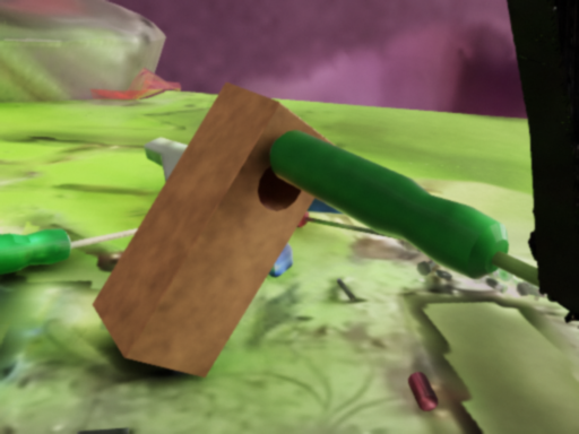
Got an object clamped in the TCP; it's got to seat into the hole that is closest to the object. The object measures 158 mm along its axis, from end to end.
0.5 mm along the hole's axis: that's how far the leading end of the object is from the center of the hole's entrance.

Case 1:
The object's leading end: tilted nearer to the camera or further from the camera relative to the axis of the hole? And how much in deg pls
nearer, 1°

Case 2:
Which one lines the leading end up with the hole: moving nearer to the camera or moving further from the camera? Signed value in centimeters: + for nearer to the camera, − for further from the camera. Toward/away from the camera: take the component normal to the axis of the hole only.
-0.70

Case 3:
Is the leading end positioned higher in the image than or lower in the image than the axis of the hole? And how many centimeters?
higher, 1.09 cm

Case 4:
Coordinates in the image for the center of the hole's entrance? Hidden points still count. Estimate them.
[280, 186]

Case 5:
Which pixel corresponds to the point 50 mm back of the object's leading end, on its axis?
[387, 201]

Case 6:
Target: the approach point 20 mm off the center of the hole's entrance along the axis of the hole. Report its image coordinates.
[315, 206]

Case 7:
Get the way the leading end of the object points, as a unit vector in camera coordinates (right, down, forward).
[-0.57, -0.36, 0.74]

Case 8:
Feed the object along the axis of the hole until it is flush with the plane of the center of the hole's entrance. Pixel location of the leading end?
[281, 150]

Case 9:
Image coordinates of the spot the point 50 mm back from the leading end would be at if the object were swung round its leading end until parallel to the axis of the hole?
[384, 200]
